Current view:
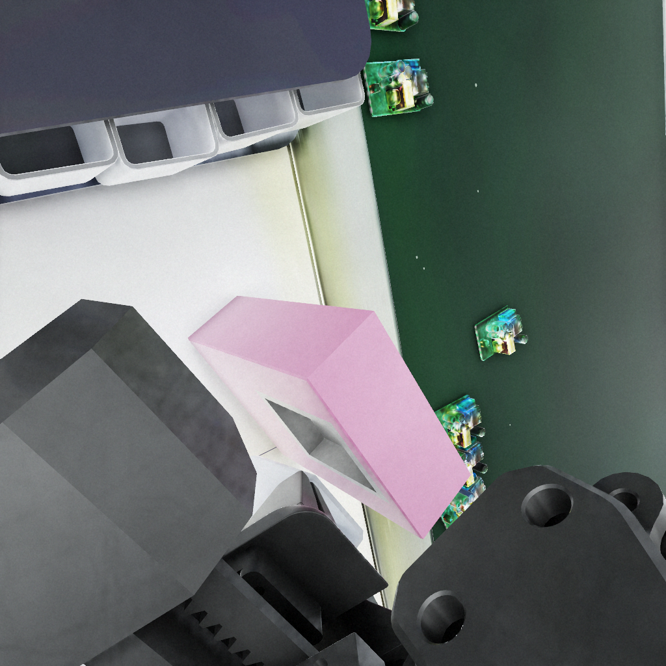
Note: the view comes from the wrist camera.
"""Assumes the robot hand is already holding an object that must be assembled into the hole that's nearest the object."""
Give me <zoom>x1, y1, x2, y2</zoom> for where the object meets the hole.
<zoom>190, 350, 450, 610</zoom>
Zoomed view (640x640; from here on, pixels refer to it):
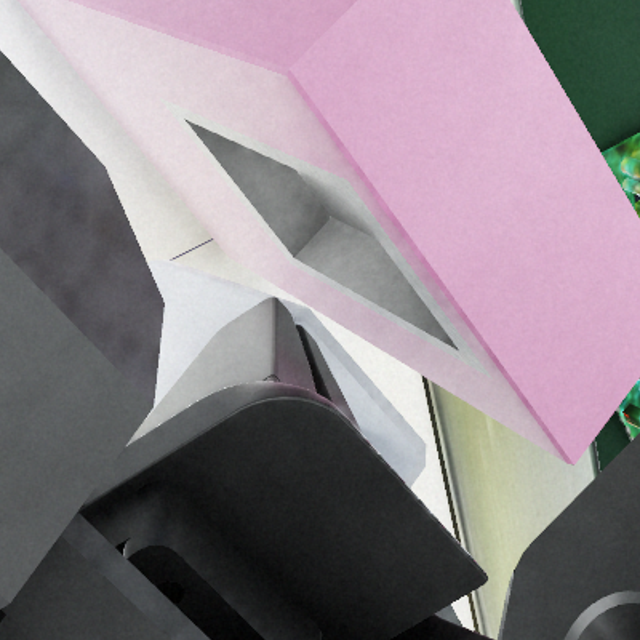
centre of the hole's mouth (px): (314, 228)
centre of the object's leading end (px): (288, 345)
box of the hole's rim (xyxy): [183, 118, 460, 351]
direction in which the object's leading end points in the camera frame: [0.61, -0.65, 0.45]
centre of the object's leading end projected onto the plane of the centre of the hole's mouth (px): (347, 278)
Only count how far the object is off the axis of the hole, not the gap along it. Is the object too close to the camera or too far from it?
Too far
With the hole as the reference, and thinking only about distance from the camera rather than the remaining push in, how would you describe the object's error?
Further from the camera than the target
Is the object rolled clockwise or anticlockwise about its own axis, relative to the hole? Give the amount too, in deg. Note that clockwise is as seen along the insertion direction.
anticlockwise, 7°
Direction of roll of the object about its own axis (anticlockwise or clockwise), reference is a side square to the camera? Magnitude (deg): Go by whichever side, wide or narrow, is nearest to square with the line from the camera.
clockwise, 31°
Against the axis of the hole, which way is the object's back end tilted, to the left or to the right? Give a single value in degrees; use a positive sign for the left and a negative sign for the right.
-3
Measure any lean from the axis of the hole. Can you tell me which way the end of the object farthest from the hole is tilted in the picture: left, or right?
Right
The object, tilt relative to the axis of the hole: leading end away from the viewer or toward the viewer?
away
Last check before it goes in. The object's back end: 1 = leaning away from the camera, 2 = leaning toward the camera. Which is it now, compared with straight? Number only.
2
